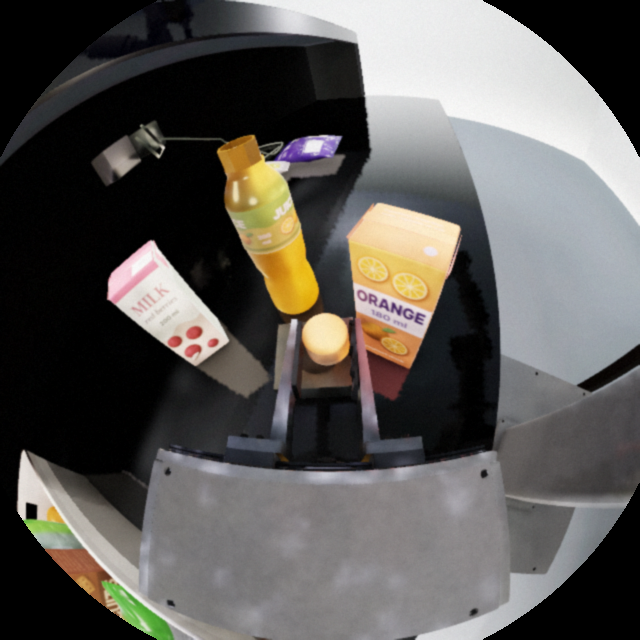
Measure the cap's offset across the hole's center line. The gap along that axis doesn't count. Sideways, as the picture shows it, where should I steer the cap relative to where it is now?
Further left
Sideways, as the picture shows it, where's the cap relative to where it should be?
Too far right
